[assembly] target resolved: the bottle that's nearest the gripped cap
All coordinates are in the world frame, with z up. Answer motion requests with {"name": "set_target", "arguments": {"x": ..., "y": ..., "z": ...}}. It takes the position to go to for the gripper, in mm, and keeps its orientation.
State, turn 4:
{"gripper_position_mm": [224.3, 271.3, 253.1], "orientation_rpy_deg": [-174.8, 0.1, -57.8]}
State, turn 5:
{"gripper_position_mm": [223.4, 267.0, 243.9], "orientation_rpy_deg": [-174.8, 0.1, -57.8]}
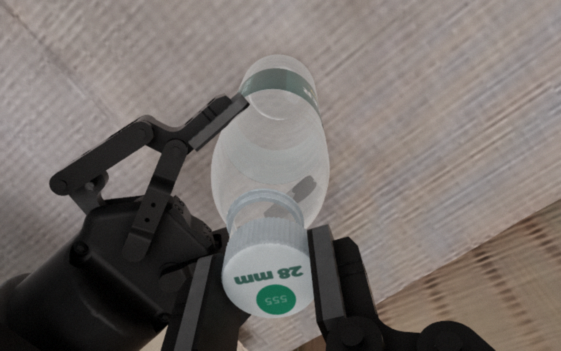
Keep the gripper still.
{"name": "set_target", "arguments": {"x": 223.4, "y": 267.0, "z": 243.9}}
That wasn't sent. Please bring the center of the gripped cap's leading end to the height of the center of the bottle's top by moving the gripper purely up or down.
{"name": "set_target", "arguments": {"x": 223.4, "y": 267.0, "z": 228.5}}
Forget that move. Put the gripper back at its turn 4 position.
{"name": "set_target", "arguments": {"x": 224.3, "y": 271.3, "z": 253.1}}
